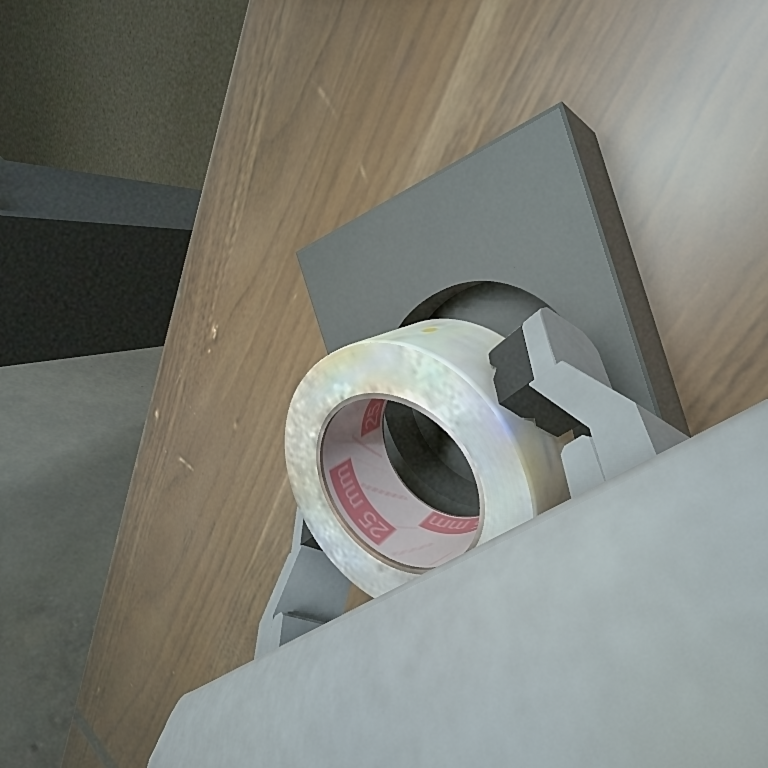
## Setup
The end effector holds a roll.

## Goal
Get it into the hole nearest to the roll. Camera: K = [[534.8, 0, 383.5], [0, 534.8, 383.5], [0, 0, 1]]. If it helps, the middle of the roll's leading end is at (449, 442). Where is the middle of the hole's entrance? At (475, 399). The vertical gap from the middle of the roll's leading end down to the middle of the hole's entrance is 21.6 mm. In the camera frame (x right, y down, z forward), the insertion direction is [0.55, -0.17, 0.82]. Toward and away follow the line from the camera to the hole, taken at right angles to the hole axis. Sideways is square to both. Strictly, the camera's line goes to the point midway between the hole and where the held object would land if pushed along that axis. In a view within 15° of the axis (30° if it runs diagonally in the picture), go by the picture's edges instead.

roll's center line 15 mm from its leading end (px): (420, 463)
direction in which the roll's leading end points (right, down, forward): [0.57, -0.26, 0.78]
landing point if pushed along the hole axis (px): (481, 423)

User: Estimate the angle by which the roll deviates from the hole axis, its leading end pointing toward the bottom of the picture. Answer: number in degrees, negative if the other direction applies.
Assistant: -3.8

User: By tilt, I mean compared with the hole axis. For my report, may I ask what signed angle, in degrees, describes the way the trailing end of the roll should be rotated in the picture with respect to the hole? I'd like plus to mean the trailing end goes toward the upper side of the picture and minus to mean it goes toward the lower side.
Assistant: +3.8°

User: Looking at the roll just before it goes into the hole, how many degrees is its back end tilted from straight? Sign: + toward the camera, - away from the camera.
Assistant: -4.2°
